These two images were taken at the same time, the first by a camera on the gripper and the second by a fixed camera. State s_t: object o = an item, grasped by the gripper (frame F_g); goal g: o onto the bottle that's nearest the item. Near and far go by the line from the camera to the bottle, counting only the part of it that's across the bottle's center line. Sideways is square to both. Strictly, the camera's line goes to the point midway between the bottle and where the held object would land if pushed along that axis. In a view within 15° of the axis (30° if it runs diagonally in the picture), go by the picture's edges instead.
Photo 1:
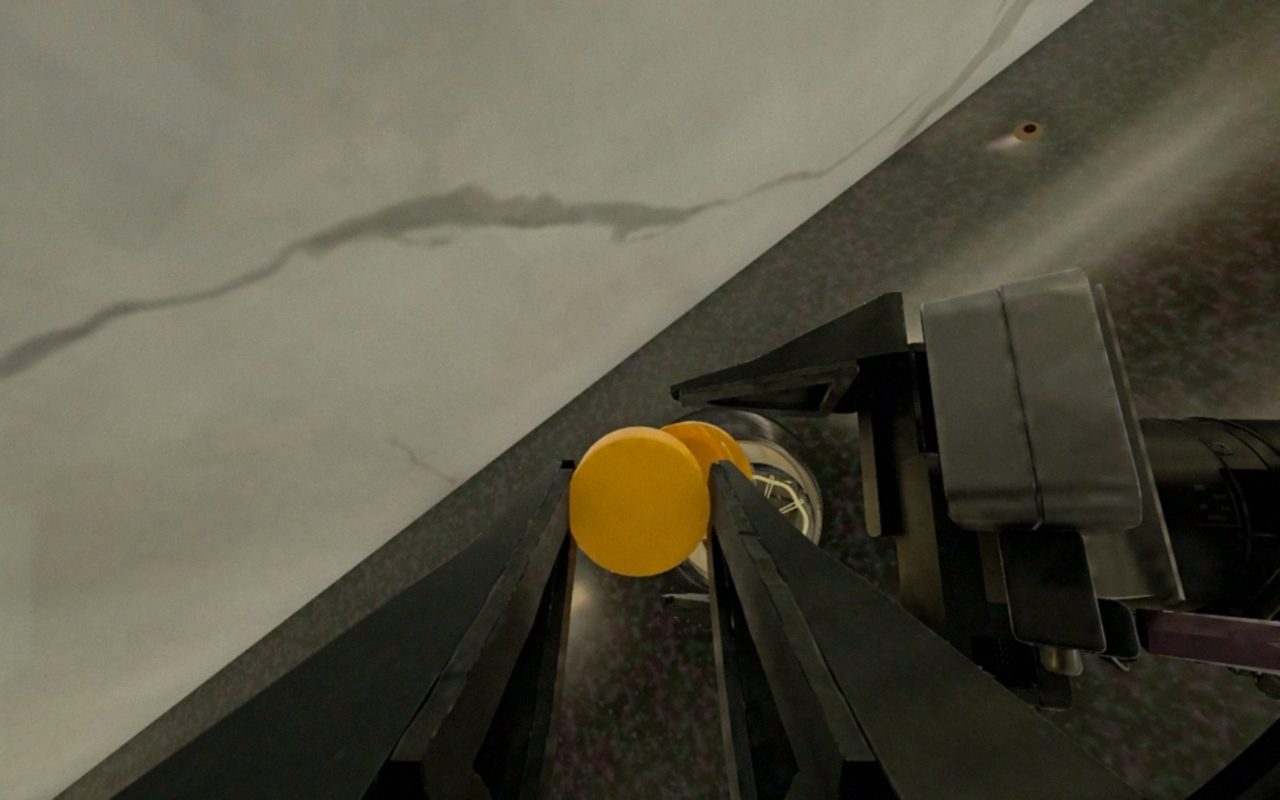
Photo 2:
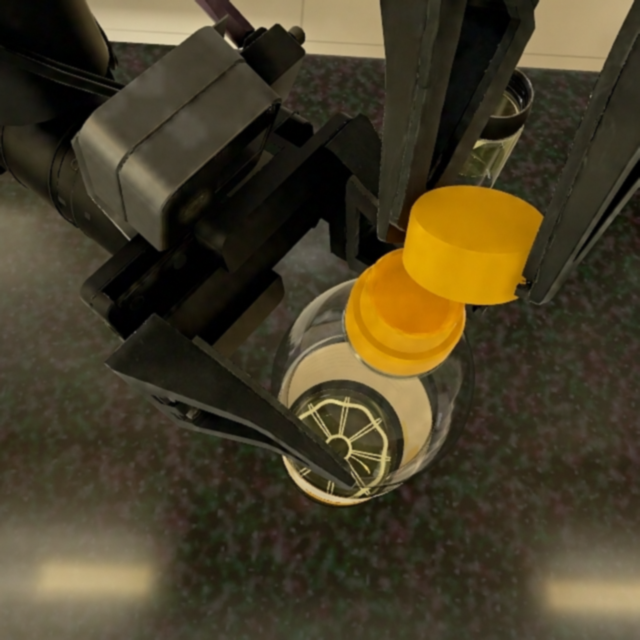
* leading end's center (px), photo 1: (638, 491)
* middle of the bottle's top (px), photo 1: (680, 471)
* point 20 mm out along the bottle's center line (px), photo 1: (659, 456)
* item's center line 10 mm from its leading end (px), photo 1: (638, 504)
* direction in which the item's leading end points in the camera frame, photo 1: [0.01, -0.07, 1.00]
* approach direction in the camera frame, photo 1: [0.30, 0.29, 0.91]
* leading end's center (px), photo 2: (466, 264)
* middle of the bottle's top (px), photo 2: (416, 290)
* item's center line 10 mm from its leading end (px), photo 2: (476, 226)
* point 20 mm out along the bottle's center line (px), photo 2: (435, 251)
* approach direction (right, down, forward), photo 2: [-0.03, 0.37, 0.93]
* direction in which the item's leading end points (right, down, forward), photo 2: [-0.03, 0.75, 0.66]
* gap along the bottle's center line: 12.3 mm
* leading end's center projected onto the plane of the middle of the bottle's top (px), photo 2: (452, 287)
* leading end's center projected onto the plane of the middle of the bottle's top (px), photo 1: (654, 496)
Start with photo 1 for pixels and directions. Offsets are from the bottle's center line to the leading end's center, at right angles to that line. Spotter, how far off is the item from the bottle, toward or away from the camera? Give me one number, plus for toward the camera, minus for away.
-3.1 mm
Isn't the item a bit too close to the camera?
No
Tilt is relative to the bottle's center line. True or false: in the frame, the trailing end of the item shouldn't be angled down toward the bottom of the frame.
True
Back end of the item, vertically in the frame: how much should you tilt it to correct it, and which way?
12°, up
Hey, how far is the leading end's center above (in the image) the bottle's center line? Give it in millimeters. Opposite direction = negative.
-8.5
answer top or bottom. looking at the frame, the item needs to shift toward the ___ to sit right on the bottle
top
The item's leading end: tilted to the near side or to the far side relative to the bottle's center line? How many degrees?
25° to the far side
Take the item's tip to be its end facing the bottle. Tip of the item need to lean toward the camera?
Yes
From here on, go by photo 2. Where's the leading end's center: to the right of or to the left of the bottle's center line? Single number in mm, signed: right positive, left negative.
+7.3
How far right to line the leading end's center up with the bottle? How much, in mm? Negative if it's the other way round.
-7.3
